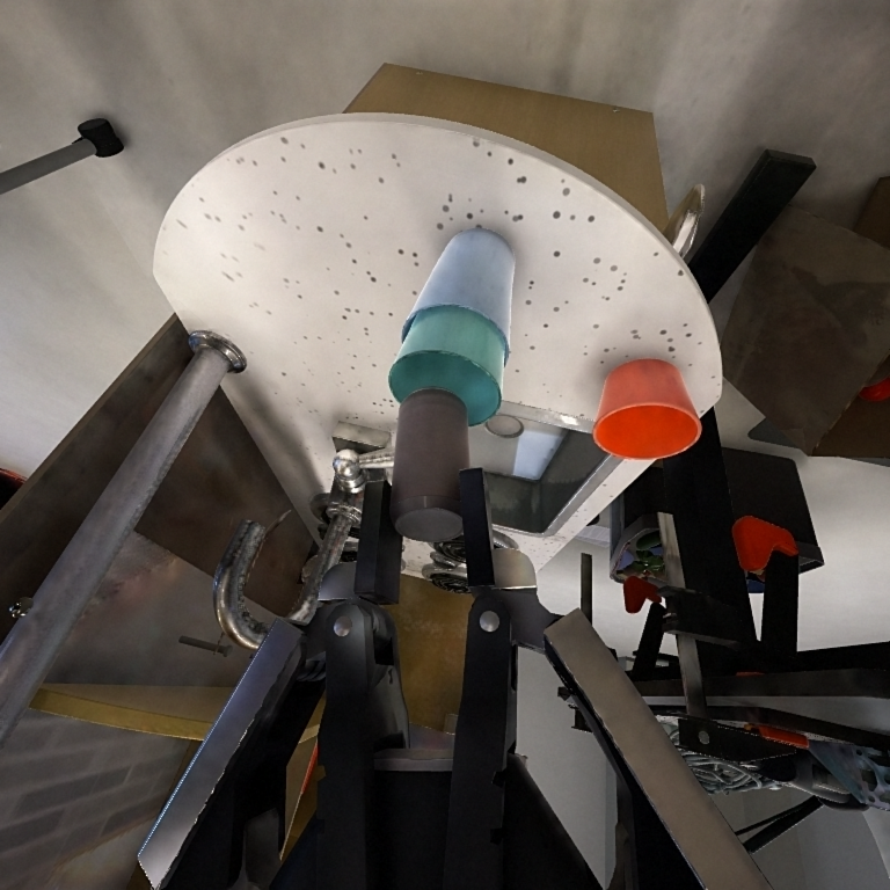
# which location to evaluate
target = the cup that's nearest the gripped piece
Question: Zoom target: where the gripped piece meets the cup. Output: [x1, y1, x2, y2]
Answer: [300, 290, 610, 600]
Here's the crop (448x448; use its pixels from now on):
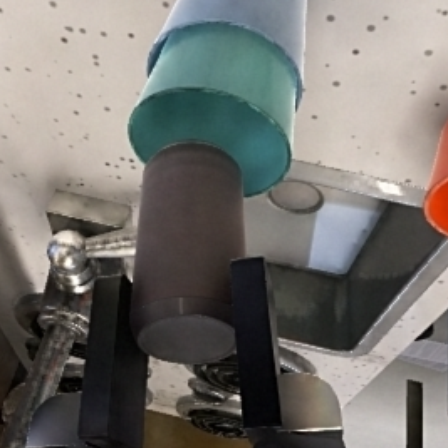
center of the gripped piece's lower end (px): (192, 170)
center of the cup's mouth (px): (208, 148)
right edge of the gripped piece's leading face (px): (235, 176)
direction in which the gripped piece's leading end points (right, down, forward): [0.00, -0.78, 0.63]
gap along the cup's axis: 7.9 mm
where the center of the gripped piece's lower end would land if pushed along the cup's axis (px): (198, 148)
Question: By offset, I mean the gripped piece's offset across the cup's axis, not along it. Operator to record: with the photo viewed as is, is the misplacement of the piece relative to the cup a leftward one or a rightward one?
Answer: Leftward
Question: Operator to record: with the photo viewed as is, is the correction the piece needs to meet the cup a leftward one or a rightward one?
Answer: Rightward
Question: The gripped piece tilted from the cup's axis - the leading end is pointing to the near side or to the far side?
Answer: far side
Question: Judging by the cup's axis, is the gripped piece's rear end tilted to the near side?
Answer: yes
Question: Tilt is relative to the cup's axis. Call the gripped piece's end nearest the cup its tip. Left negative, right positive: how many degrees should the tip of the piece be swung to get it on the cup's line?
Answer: 11°
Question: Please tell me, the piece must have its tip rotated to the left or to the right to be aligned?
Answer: To the right.
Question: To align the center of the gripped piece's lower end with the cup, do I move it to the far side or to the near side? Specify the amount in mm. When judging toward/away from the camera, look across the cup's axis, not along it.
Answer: near side, 1.2 mm
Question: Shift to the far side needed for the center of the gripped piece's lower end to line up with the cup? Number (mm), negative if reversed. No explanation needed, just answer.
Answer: -1.2
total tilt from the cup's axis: 14°
